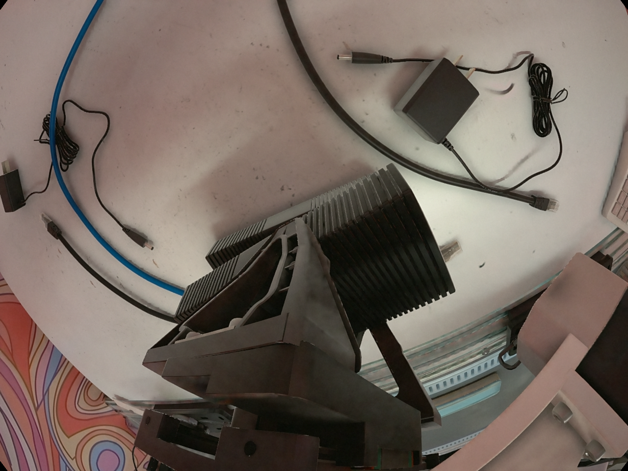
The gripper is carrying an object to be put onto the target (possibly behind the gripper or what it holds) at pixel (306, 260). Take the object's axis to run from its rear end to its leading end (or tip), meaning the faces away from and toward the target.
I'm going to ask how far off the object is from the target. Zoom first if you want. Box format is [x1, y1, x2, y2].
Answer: [140, 60, 530, 450]
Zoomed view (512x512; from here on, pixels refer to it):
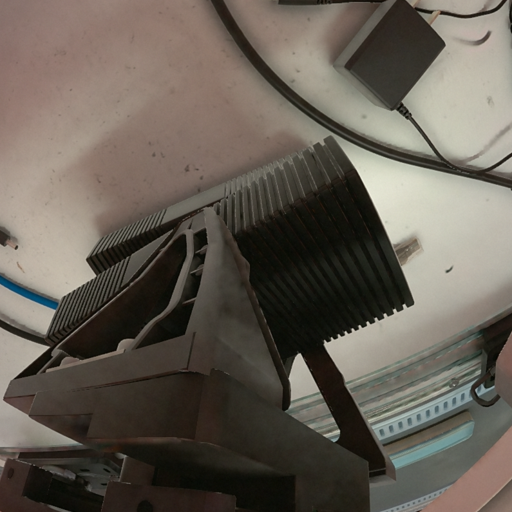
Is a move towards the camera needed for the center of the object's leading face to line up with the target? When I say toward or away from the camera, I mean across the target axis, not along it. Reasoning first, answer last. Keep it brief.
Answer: Leading end at (217, 283), target at (219, 263)
Gap along the axis ≈ 38.4 mm
Pushed straight on, it lands at (220, 241)
Its miss has a component of 22.3 px towards the camera
Scale that way ≈ 1.64 px/mm
Offset = 22.3 / 1.64 = 13.6 mm
=> No
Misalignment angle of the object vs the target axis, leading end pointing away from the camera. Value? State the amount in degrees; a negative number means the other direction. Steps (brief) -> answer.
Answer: If it were straight, the object would be seen about 35° from end-on
It's seen about 45° from end-on
Its rear end leans 45 - 35 = 10° away from the camera, so its leading end points towards the camera
=> -10
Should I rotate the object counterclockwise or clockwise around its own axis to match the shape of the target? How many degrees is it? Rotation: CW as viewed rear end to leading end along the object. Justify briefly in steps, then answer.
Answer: Across its leading end, its midline runs from (109, 334) to (368, 205)
Matched to the target, that would run from (94, 320) to (376, 227)
So it's rolled about 10° counterclockwise
=> Clockwise, 10 deg
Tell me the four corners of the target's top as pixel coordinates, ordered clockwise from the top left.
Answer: (84, 259), (322, 156), (358, 264), (143, 340)
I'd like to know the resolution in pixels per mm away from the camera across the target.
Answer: 1.6
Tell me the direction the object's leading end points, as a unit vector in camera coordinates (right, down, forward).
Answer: [0.01, -0.59, 0.81]
